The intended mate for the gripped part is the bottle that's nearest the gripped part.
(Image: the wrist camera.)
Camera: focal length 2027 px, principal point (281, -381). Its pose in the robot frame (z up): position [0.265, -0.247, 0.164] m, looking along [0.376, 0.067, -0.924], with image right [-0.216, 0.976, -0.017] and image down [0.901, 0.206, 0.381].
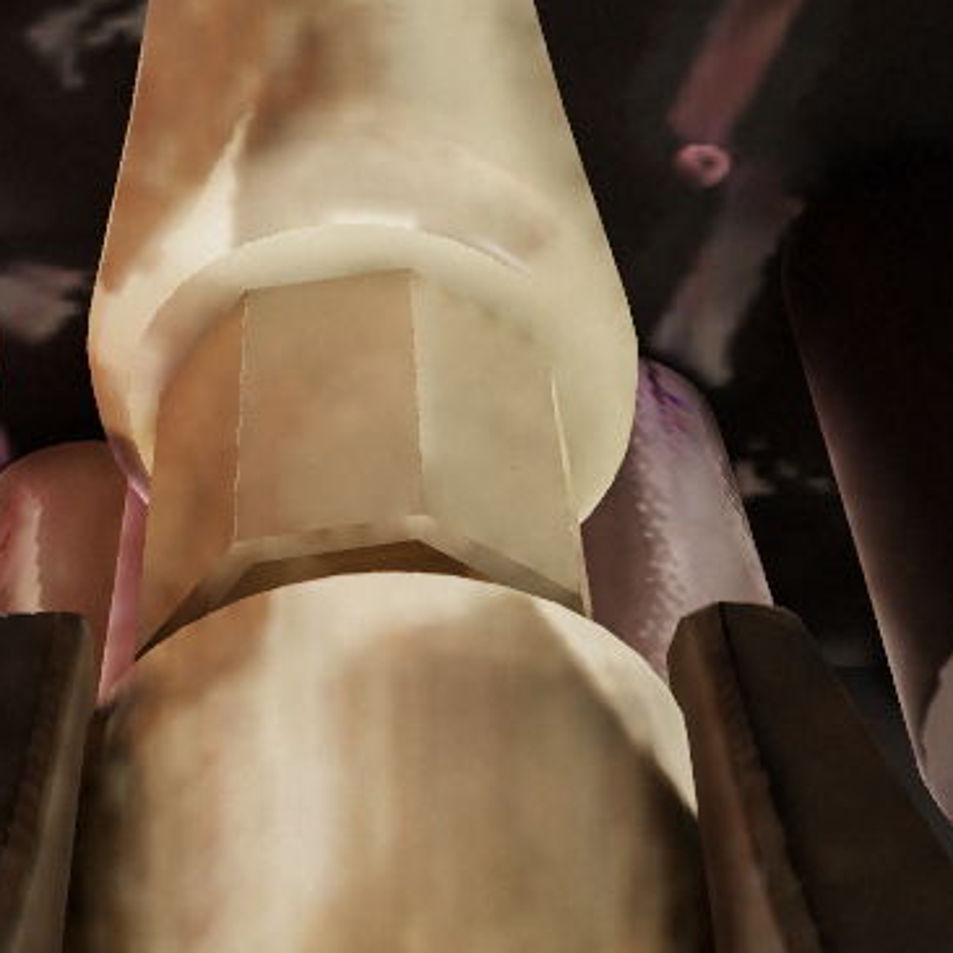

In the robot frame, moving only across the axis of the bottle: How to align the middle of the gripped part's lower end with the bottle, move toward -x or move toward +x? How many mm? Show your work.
Move to the right ≈ -0.3 mm, along [-0.25, 0.97, 0.00]
Move away from the viewer ≈ -0.1 mm, along [0.97, 0.25, 0.00]
x: -0.3 × -0.25 + -0.1 × 0.97 = 0.0 mm
Final answer: 0.0 mm
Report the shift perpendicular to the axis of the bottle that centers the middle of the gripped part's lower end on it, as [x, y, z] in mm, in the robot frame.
[0.0, -0.3, 0.0]
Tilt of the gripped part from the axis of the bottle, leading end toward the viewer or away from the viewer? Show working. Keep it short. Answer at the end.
If it were straight, the gripped part would be seen about 52° from end-on
It's seen about 55° from end-on
Its rear end leans 55 - 52 = 3° away from the viewer, so its leading end points toward the viewer
Final answer: Toward
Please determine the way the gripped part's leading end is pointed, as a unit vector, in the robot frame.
[-0.05, -0.01, -1.00]
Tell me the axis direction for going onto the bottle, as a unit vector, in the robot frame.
[0.00, 0.00, -1.00]
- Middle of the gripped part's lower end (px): (382, 768)
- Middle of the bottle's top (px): (373, 694)
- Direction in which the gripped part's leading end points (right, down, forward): [0.02, -0.42, 0.91]
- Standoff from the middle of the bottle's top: 3.8 mm
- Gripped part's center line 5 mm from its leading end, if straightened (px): (385, 874)
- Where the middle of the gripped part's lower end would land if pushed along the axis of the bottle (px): (380, 695)
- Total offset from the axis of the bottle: 0.3 mm
